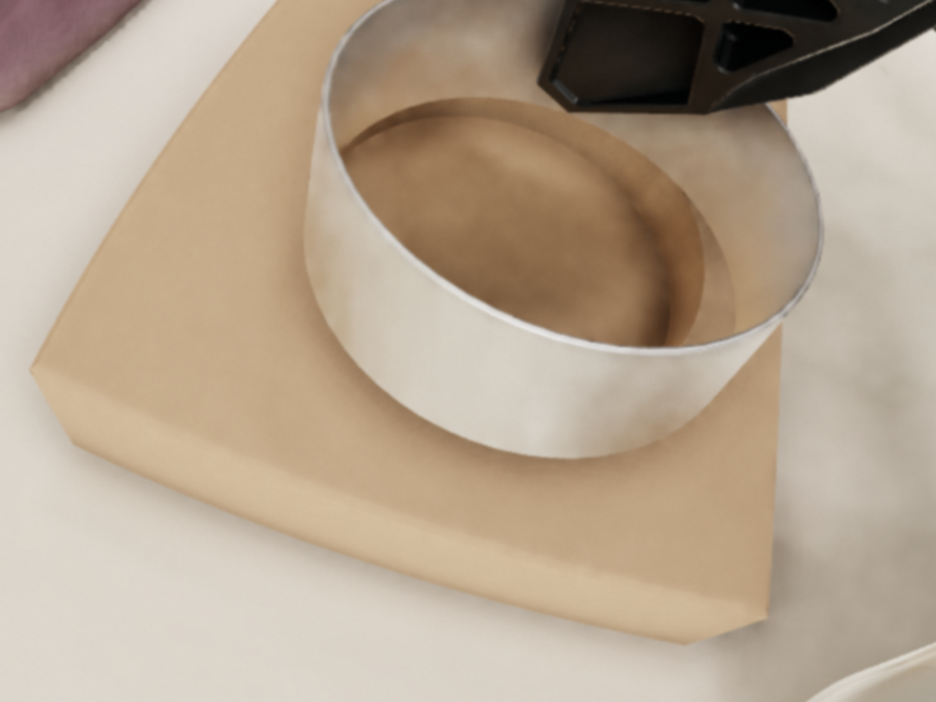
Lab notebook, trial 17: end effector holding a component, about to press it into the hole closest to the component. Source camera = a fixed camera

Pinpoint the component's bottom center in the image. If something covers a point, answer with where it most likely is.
(535, 247)
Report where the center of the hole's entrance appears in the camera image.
(516, 213)
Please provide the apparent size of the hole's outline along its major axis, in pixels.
414 px
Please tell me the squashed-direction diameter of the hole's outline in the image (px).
323 px
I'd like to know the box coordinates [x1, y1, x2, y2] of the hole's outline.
[307, 65, 704, 409]
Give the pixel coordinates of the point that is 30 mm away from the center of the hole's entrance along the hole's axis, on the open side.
(609, 26)
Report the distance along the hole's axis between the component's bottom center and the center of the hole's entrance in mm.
9 mm
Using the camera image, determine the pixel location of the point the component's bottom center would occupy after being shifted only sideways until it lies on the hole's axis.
(539, 167)
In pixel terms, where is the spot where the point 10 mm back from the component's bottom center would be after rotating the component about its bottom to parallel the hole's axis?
(567, 188)
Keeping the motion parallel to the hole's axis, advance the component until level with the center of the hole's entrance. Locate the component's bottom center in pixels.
(512, 291)
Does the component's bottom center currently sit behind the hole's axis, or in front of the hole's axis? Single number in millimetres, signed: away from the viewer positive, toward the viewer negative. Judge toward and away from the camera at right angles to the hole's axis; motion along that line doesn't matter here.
-10
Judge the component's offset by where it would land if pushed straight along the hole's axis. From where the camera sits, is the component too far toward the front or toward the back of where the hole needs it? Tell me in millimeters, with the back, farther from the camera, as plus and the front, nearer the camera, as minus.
-10 mm
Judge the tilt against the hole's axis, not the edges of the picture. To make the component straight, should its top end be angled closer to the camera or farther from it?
It should be angled closer to the camera.
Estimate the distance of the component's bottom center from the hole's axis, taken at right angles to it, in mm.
11 mm
